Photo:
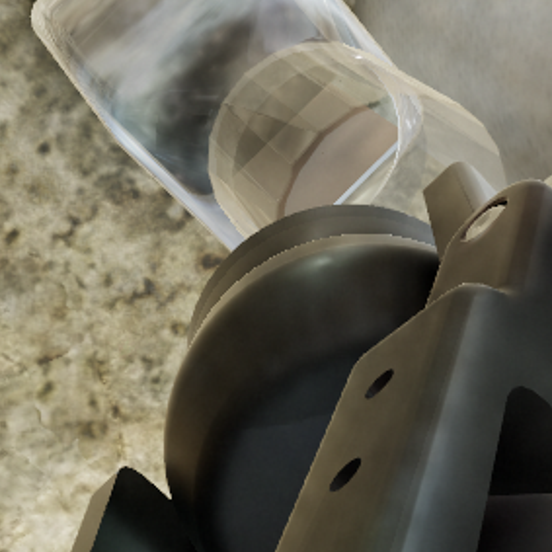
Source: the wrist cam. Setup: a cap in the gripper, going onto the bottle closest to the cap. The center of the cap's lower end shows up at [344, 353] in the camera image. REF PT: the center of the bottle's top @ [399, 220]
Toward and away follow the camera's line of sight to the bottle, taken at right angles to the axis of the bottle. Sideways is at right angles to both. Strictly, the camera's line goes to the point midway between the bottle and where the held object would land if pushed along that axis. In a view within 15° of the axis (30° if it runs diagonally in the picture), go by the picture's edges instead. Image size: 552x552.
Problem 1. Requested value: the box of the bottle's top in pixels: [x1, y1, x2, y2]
[281, 98, 507, 330]

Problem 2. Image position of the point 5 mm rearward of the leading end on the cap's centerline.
[348, 367]

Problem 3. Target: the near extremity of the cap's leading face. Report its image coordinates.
[237, 244]

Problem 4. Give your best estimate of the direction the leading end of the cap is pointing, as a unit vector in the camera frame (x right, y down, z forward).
[-0.11, -0.30, 0.95]

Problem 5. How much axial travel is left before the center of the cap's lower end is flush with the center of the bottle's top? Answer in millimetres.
22.4 mm

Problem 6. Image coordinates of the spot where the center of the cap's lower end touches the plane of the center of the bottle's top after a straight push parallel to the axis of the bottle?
[292, 292]

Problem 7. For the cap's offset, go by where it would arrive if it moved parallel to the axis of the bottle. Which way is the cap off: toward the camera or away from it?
Toward the camera, 5.3 mm.

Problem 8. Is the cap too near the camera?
Yes

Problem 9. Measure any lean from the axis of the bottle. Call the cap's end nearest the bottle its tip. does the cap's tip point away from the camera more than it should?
yes

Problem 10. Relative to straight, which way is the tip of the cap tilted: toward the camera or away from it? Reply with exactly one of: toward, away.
away

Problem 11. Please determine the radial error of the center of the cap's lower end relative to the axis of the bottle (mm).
22.2
